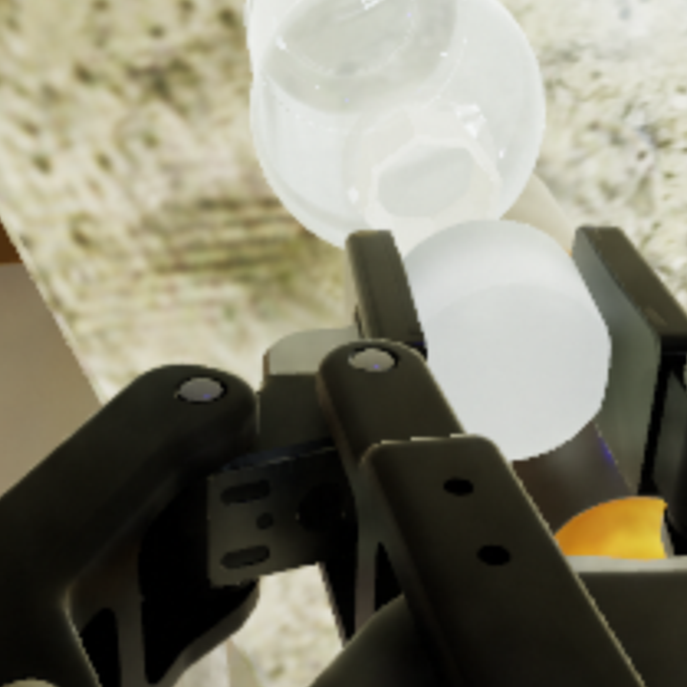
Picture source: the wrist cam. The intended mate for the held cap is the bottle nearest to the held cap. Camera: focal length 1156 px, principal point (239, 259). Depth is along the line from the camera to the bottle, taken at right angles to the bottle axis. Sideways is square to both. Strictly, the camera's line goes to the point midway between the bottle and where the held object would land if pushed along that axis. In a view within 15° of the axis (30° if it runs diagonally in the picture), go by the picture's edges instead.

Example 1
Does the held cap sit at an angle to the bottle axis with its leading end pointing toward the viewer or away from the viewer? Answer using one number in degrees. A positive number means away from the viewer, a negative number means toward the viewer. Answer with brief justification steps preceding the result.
Leading end at (480, 308)
10 mm back along its center line: (494, 344)
If it were straight, that would be at (495, 341)
The difference has a component of 3.1 px away from the viewer
At about 6.35 px/mm, that's 3.1 / 6.35 = 0.5 mm
Its back end leans asin(0.5 / 10) = 3° that way, so its leading end points toward the viewer
Answer: -3
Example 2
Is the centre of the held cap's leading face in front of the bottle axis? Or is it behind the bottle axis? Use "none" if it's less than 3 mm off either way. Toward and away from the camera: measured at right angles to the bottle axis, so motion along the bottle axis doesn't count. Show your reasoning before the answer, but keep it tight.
Leading end at (480, 308), bottle at (433, 200)
Gap along the axis ≈ 32.7 mm
Pushed straight on, it lands at (442, 222)
Its miss has a component of 24.1 px away from the viewer
Scale that way ≈ 5.39 px/mm
Offset = 24.1 / 5.39 = 4.5 mm
Answer: Behind
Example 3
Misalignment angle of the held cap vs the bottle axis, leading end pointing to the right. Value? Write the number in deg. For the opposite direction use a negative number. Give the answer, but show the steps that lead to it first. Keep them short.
Leading end at (480, 308)
10 mm back along its center line: (494, 344)
If it were straight, that would be at (495, 341)
The difference has a component of 2.2 px to the left
At about 7.42 px/mm, that's 2.2 / 7.42 = 0.3 mm
Its back end leans asin(0.3 / 10) = 2° that way, so its leading end points to the right
Answer: 2
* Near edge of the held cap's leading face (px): (444, 226)
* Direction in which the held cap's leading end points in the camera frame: [0.00, -0.46, 0.89]
